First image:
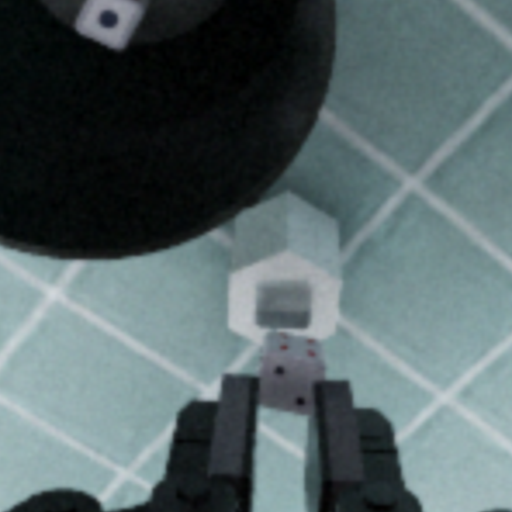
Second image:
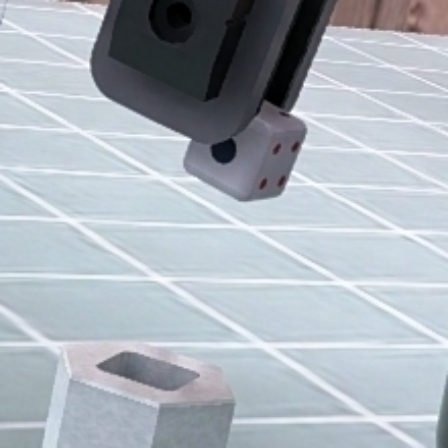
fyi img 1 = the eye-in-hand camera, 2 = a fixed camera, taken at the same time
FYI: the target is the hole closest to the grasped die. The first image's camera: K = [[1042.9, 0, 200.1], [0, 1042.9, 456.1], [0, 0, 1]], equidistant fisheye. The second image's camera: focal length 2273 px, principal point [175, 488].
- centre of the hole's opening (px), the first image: [283, 304]
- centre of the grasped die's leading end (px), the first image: [289, 358]
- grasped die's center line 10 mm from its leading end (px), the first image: [290, 383]
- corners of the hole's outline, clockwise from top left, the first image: [256, 278], [314, 282], [310, 330], [253, 327]
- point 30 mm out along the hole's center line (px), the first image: [281, 390]
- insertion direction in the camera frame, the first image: [0.08, -0.65, 0.76]
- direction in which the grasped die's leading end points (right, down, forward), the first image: [0.07, -0.51, 0.86]
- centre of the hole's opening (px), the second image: [148, 370]
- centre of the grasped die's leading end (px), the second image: [229, 185]
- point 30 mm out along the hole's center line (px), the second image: [191, 161]
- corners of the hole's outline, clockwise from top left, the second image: [91, 367], [126, 349], [203, 374], [171, 393]
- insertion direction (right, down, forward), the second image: [-0.20, 0.92, 0.35]
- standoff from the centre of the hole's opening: 29 mm
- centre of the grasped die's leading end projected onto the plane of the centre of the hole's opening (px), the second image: [187, 385]
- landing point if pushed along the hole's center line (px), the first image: [290, 279]
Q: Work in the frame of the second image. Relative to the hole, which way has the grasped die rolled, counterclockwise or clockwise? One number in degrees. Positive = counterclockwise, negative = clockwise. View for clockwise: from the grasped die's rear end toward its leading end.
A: -9.9
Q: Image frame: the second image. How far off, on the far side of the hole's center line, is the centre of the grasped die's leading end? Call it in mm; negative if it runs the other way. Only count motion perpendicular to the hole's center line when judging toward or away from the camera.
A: -3
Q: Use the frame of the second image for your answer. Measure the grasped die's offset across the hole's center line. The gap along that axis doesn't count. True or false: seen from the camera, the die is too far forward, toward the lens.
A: True
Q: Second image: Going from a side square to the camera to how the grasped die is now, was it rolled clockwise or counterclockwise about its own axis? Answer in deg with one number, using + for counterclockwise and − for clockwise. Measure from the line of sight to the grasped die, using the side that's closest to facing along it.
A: -26.0
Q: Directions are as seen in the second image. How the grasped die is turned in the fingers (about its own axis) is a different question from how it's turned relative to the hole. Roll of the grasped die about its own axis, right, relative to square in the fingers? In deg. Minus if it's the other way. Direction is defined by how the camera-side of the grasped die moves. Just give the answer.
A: -10.8
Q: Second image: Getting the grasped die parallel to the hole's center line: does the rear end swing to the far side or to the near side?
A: far side
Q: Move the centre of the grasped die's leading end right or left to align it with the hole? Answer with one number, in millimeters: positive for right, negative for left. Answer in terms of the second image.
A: -6
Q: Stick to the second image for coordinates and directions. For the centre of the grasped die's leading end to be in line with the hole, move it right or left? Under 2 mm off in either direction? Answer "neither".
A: left
